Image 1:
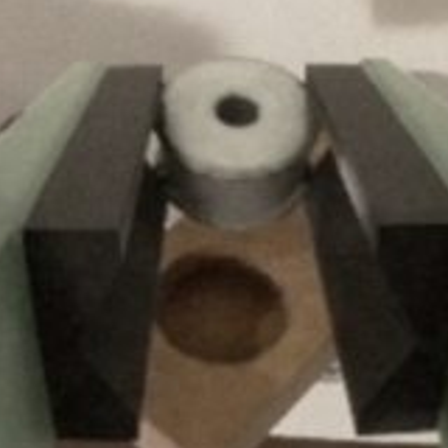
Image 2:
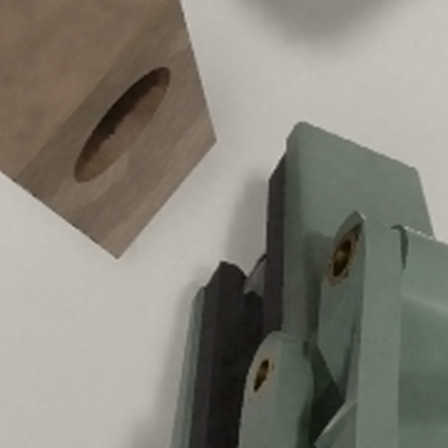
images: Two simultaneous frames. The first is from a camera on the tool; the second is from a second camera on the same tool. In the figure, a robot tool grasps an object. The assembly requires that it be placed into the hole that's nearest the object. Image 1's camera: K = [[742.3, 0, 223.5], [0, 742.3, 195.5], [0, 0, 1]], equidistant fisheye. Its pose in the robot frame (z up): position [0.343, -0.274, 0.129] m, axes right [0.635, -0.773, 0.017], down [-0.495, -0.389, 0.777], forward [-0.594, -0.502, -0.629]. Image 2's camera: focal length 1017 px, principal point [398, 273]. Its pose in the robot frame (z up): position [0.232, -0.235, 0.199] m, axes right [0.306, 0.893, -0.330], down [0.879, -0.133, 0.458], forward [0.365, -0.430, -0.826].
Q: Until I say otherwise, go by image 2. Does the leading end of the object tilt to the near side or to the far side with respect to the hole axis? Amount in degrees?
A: 1 degree to the far side
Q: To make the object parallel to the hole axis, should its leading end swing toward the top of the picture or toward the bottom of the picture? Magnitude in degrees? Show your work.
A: Leading end at [279, 238]
10 mm back along its center line: [326, 275]
If it were straight, that would be at [326, 275]
The difference has a component of 0.9 px toward the bottom of the picture
At about 5.92 px/mm, that's 0.9 / 5.92 = 0.2 mm
Its rear end leans asin(0.2 / 10) = 1° that way, so its leading end points toward the top of the picture
Final answer: 1 degree down
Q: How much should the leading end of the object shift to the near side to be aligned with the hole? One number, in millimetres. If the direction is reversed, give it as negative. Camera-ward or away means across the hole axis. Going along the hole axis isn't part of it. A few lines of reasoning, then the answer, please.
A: Image 2: leading end at [279, 238], hole at [123, 125]
Image 1: leading end at [233, 168], hole at [222, 301]
Let g be the gap along the axis, d the offset away from image 2's camera, and s the offset downward in image 2
s ≈ -1.2 mm
In image 2 it looks 31.2 mm out along the axis: 0.96 g + 0.26 d = 31.2
In image 1 it looks 18.7 mm out along the axis: 0.51 g + 0.72 d - 0.47 s = 18.7
Solving: g = 31.8 mm, d = 2.7 mm
Final answer: 2.7
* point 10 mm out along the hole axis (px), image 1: [224, 270]
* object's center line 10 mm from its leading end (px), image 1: [236, 118]
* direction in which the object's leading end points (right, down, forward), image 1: [-0.03, 0.61, 0.79]
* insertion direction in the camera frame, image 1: [-0.03, 0.63, 0.78]
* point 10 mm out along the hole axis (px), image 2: [171, 163]
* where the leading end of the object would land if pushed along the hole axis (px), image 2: [131, 122]
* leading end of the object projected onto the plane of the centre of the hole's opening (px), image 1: [225, 288]
